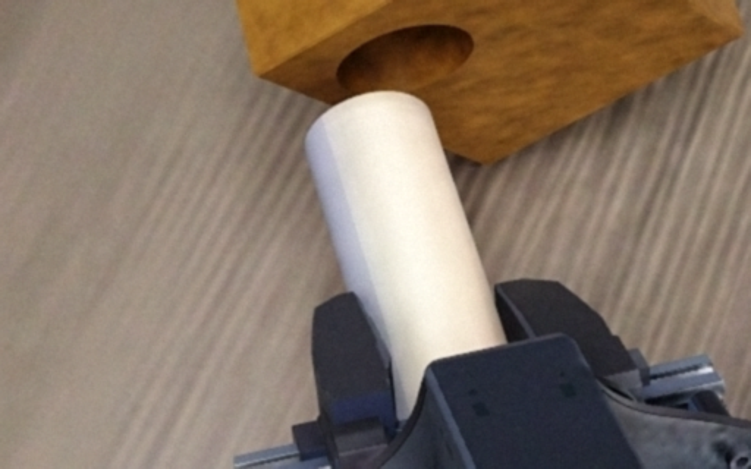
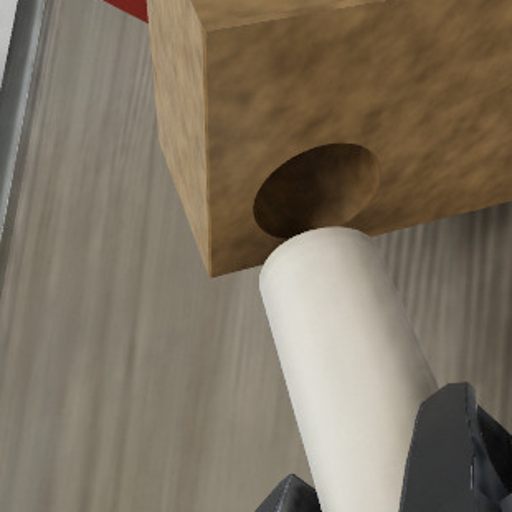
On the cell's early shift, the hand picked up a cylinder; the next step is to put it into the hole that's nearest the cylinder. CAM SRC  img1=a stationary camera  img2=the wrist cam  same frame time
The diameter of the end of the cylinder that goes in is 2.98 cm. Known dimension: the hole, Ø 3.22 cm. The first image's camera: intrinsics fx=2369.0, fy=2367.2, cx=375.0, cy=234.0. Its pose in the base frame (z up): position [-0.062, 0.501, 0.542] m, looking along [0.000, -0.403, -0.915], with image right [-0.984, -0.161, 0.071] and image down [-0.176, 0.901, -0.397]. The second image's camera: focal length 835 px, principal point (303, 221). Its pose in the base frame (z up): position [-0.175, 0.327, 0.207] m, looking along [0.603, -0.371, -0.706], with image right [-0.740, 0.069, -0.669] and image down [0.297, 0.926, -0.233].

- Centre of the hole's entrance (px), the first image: (405, 60)
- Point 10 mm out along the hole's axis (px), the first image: (415, 99)
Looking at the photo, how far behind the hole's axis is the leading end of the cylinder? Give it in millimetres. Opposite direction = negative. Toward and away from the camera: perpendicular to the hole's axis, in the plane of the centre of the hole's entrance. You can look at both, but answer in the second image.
10.2
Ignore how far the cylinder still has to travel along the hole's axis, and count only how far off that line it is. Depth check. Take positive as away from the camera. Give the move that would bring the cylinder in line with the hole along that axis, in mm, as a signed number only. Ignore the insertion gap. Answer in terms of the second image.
-10.2
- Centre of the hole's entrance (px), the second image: (318, 193)
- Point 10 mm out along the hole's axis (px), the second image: (334, 225)
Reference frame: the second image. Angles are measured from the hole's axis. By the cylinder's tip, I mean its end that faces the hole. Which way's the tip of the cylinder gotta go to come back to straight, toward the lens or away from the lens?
Toward
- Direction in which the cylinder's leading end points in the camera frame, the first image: [-0.25, -0.82, 0.52]
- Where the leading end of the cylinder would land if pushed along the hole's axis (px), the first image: (354, 80)
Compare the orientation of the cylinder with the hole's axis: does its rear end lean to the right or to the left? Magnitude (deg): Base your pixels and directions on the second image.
Left, 4°
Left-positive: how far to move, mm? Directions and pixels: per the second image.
-7.5 mm
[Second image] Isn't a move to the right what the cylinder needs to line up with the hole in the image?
Yes
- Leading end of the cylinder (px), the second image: (320, 270)
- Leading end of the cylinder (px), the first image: (367, 130)
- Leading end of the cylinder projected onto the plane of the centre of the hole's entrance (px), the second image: (301, 229)
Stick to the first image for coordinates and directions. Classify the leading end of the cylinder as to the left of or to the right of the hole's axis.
Left
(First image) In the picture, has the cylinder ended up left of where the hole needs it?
Yes
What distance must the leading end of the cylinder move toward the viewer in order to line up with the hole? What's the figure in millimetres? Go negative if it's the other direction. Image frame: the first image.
2.9
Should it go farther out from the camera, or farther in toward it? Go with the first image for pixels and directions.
Farther in toward the camera, 2.9 mm.
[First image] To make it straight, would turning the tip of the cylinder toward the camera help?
Yes
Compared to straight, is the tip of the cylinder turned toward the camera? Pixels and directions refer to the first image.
No
